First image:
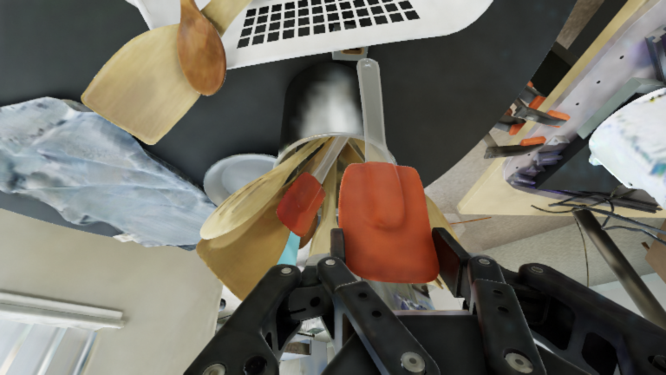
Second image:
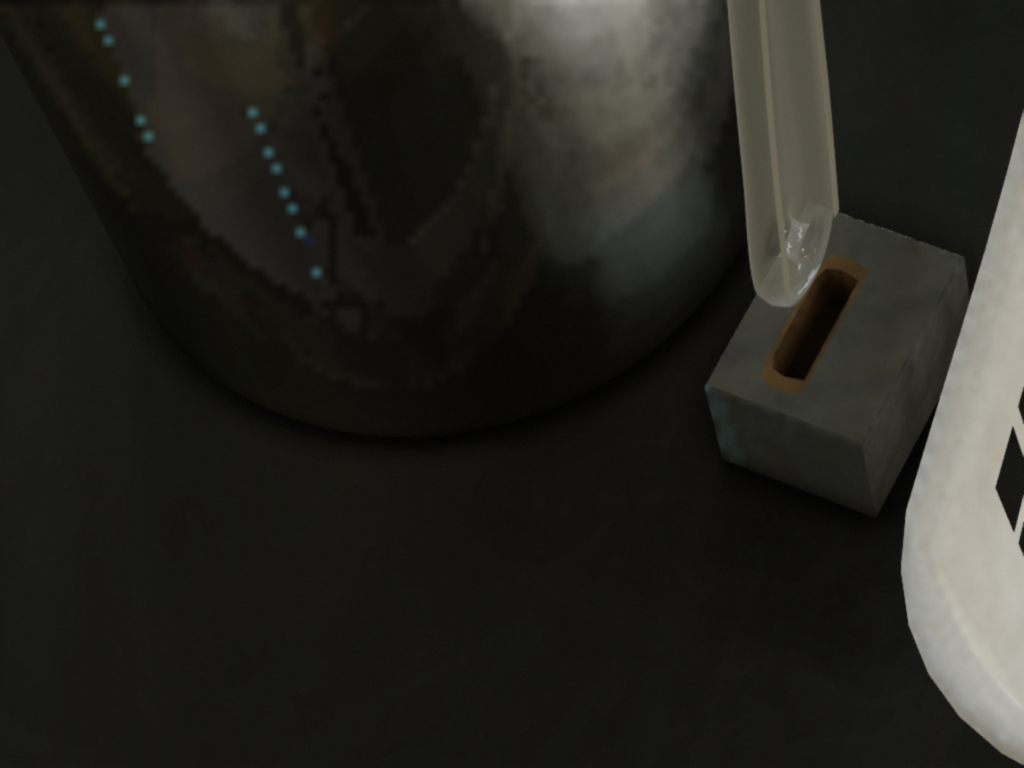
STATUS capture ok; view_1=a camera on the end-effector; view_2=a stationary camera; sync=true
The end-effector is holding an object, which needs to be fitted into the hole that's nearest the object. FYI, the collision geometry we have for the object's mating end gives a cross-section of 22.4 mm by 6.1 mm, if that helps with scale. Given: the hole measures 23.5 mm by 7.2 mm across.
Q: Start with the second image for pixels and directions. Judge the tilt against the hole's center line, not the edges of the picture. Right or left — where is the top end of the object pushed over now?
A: It is pushed over to the right.

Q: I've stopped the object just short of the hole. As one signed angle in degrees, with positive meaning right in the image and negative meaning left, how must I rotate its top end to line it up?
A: -4°

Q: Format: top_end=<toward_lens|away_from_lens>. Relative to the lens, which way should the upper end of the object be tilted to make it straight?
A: top_end=toward_lens

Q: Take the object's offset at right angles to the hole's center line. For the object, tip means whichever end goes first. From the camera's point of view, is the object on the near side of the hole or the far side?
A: The near side.

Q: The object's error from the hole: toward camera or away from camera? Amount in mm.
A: Toward camera, 13 mm.

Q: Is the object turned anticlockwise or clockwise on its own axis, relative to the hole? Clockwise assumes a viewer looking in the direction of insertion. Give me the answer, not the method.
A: Anticlockwise
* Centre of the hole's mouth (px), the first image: (352, 50)
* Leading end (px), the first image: (366, 59)
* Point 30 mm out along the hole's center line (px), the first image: (355, 63)
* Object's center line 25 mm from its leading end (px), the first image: (368, 71)
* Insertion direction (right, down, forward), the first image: [-0.07, -0.78, 0.62]
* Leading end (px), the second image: (798, 283)
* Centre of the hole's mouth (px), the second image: (813, 323)
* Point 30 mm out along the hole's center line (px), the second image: (795, 233)
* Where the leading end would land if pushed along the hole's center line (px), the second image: (819, 388)
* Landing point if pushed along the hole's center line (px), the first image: (362, 45)

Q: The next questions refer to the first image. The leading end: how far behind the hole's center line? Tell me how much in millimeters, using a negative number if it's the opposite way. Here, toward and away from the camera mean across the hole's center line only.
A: -2

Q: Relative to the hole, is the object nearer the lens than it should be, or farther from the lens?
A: Nearer
